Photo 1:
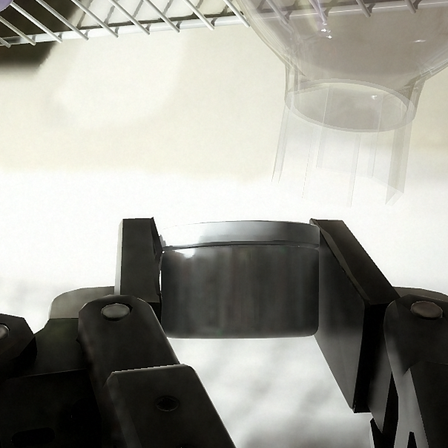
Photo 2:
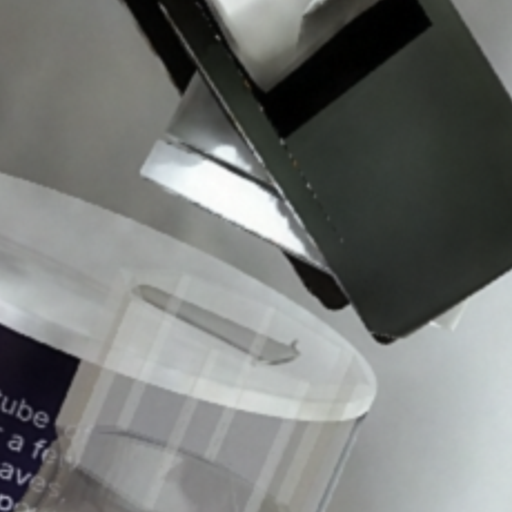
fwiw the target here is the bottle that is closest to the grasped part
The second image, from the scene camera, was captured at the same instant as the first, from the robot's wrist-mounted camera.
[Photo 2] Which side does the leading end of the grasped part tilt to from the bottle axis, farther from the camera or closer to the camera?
Closer
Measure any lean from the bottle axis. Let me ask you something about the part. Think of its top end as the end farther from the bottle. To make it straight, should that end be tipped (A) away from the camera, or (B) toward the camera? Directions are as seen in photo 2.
B
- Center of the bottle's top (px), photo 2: (245, 325)
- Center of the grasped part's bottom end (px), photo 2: (295, 255)
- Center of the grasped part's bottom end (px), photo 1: (238, 229)
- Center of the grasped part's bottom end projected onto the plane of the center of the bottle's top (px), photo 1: (249, 170)
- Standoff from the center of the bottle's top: 1.23 cm
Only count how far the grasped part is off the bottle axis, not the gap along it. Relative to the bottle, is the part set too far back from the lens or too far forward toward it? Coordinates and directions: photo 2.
Too far forward toward the lens, 17.3 mm.
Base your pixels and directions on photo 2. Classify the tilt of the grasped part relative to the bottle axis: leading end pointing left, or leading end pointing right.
Left
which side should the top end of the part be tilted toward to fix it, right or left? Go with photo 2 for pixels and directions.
left
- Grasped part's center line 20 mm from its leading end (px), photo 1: (242, 333)
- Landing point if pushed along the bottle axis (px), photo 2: (245, 376)
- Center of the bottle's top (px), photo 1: (334, 189)
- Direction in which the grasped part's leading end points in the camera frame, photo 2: [-0.45, 0.89, 0.02]
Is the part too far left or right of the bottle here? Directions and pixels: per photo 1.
left
